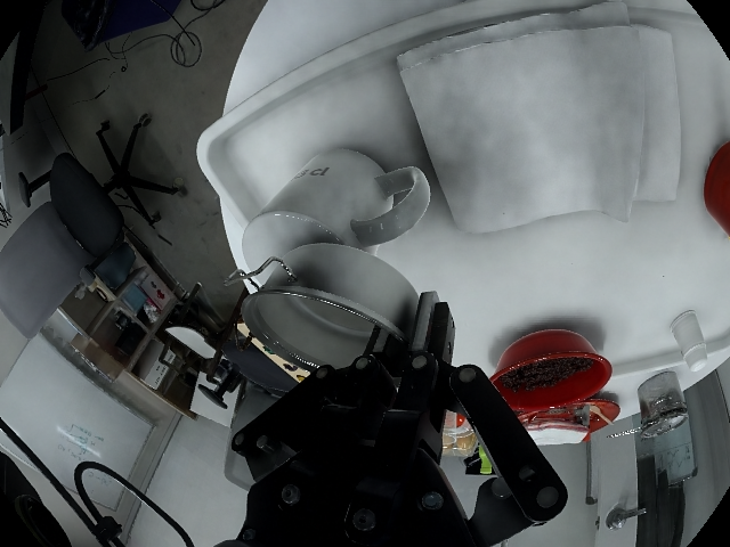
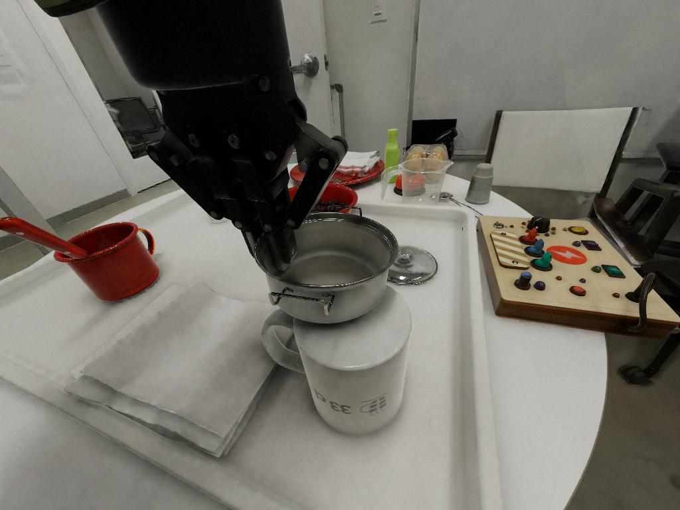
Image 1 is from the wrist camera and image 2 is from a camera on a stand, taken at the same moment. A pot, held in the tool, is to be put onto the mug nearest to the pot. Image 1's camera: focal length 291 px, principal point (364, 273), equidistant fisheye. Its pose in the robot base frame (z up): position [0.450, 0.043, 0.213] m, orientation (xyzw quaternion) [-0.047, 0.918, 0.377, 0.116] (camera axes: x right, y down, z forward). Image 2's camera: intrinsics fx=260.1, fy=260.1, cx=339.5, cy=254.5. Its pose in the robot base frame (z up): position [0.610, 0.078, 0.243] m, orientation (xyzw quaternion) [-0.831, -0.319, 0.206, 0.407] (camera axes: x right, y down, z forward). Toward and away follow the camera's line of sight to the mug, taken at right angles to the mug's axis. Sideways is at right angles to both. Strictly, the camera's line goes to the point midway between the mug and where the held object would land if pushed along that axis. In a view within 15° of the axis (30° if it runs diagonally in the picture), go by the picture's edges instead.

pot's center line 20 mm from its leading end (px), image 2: (327, 262)
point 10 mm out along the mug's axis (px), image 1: (291, 281)
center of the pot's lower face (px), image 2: (328, 283)
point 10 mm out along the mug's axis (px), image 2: (350, 303)
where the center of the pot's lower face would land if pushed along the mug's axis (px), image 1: (350, 290)
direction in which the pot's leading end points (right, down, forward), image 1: [0.27, -0.74, 0.62]
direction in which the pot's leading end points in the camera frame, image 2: [0.00, 0.84, 0.55]
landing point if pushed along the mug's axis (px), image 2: (328, 286)
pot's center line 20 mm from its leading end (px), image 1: (337, 323)
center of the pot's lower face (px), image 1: (348, 295)
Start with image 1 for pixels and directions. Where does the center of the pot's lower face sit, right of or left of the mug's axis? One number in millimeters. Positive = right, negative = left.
33.6
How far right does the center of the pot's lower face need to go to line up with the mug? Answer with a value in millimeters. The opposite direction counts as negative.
-33.6
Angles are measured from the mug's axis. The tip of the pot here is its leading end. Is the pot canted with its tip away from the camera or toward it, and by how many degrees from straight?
Tip toward the camera, 5.2°
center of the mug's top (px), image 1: (298, 270)
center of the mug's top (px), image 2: (351, 313)
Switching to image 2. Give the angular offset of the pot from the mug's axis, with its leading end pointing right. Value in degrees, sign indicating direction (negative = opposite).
-4.8
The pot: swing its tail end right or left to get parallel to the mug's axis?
left
